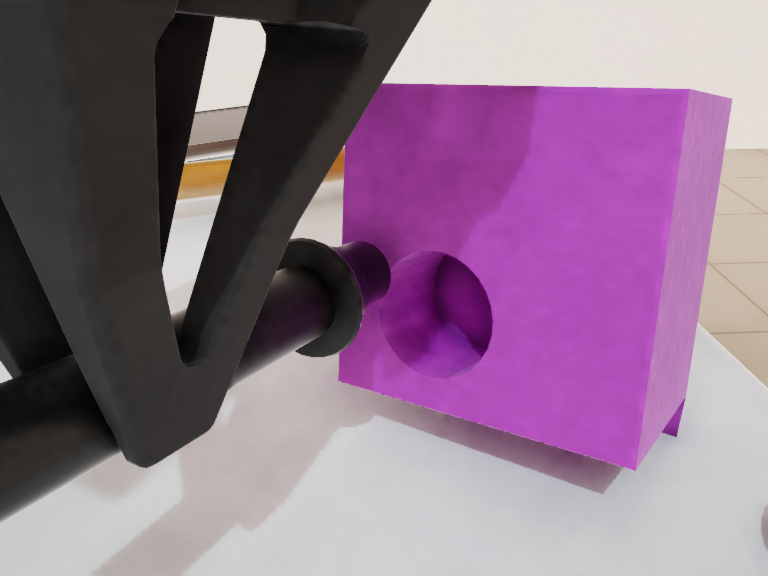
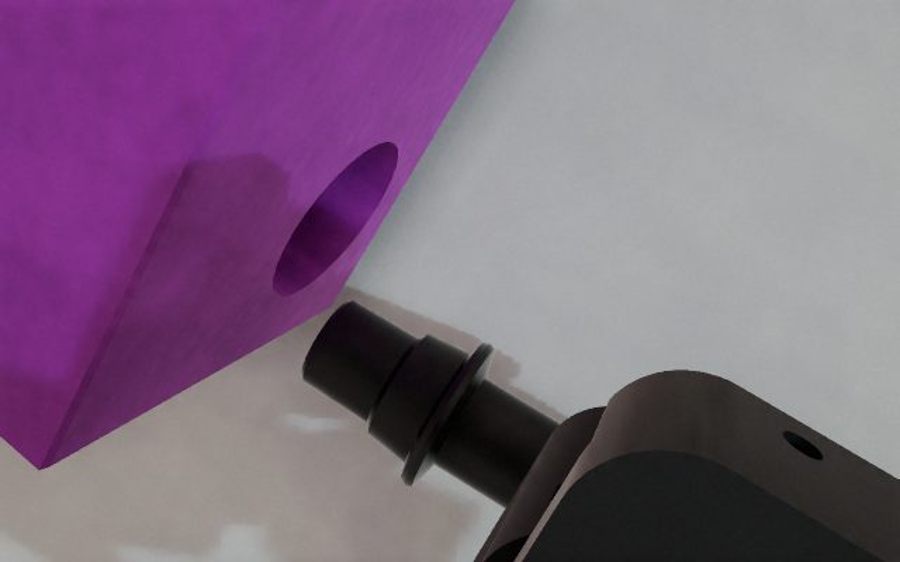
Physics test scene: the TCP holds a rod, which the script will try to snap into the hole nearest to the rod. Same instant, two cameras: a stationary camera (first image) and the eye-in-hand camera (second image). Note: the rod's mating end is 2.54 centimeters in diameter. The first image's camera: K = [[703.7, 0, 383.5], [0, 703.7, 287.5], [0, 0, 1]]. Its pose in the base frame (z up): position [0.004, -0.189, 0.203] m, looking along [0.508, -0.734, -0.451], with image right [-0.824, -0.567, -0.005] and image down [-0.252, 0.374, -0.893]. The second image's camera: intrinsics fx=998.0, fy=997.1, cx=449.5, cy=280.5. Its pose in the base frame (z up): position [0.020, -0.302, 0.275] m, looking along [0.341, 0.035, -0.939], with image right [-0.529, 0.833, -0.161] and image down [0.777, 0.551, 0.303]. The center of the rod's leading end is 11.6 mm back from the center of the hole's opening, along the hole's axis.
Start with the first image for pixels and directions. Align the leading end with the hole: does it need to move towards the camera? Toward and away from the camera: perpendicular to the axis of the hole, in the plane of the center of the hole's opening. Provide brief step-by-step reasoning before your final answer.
The first image: leading end at [363, 271], hole at [432, 315]
The second image: leading end at [326, 339], hole at [337, 220]
Let g be the gap along the axis, d the offset away from the first image's camera, and s the offset downward in the first image
s ≈ -15.1 mm
In the first image it looks 10.7 mm out along the axis: 0.54 g + 0.84 d + 0.07 s = 10.7
In the second image it looks 10.0 mm out along the axis: 0.96 g + 0.22 d + 0.17 s = 10.0
Solving: g = 11.6 mm, d = 6.5 mm
Answer: Yes
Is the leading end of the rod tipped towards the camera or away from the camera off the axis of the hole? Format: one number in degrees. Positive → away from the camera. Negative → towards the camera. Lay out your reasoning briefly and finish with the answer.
If it were straight, the rod would be seen about 37° from end-on
It's seen about 34° from end-on
Its rear end leans 37 - 34 = 3° towards the camera, so its leading end points away from the camera
Answer: +3
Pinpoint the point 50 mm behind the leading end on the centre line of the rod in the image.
[219, 343]
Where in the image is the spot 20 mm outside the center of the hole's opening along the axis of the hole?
[386, 335]
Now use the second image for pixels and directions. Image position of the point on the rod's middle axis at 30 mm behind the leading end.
[489, 439]
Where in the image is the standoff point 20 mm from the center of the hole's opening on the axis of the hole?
[432, 294]
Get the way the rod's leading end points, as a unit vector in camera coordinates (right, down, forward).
[-0.85, -0.50, 0.14]
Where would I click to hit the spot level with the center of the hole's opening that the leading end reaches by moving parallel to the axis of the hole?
[270, 294]
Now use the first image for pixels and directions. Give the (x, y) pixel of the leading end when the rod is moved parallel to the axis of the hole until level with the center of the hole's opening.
[391, 264]
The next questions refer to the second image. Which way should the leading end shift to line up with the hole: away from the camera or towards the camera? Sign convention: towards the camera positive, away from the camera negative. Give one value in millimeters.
-3.2
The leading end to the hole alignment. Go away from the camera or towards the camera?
Away
